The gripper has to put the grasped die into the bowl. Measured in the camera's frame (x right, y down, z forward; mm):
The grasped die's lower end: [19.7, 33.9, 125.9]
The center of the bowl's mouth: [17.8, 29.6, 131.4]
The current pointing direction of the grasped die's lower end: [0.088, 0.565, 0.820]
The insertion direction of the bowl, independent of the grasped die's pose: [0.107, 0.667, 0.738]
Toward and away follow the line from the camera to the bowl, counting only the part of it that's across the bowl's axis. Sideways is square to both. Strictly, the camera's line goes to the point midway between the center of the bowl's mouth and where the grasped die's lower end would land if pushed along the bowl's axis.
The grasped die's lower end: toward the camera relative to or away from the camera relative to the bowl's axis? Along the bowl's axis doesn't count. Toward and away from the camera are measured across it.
Toward
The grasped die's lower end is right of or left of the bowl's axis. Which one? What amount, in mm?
2.6 mm right
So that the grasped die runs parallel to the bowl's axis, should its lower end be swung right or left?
Right
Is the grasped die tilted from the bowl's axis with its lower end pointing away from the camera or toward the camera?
Away
